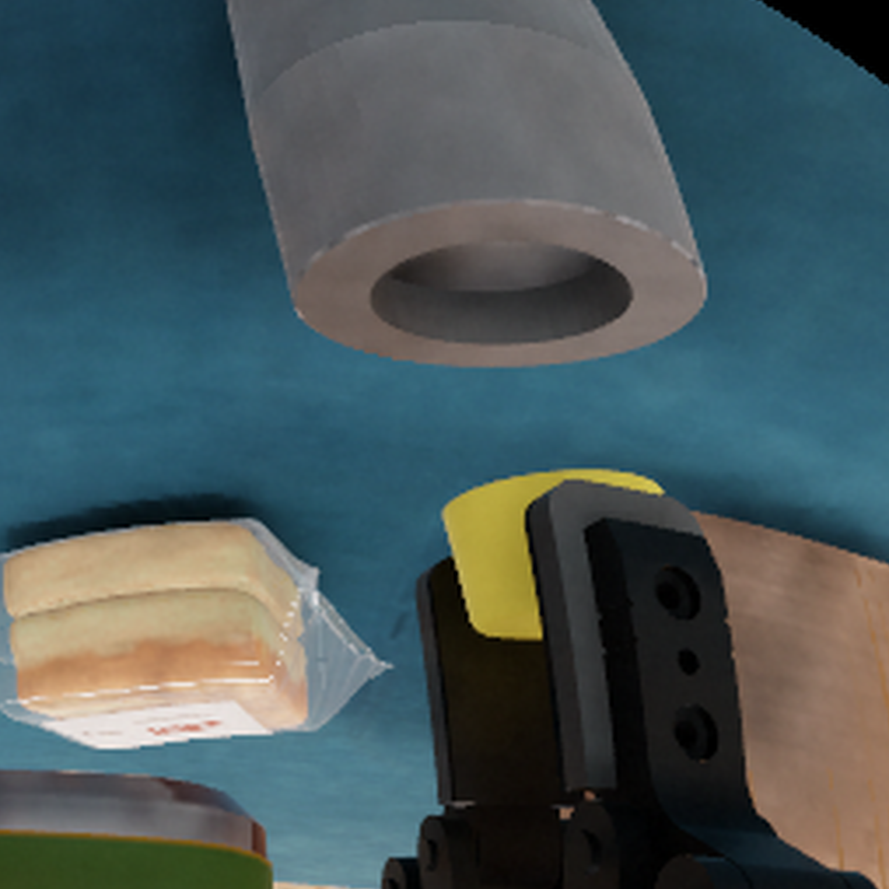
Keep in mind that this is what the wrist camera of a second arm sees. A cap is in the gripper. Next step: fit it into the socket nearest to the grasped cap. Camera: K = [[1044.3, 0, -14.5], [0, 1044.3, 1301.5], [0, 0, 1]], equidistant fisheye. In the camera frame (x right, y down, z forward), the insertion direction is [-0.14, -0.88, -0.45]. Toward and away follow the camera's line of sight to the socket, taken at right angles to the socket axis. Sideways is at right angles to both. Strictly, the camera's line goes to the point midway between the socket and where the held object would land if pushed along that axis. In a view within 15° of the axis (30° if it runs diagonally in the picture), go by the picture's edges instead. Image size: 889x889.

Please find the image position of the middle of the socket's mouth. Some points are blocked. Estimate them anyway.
[501, 298]
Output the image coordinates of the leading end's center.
[552, 502]
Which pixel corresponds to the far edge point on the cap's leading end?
[555, 528]
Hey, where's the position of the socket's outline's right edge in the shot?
[633, 295]
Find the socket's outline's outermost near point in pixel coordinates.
[486, 241]
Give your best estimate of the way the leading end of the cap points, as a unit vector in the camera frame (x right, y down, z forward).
[-0.22, -0.90, -0.39]
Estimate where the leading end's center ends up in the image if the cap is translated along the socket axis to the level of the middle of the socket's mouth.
[511, 300]
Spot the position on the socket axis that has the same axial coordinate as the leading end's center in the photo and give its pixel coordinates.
[542, 500]
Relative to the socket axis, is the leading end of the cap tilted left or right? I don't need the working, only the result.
Left
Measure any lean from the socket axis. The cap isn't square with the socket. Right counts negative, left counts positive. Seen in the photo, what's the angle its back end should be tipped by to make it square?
6°
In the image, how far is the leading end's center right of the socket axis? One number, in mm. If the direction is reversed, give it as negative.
1.3
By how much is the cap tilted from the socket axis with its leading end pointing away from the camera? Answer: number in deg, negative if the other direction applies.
0
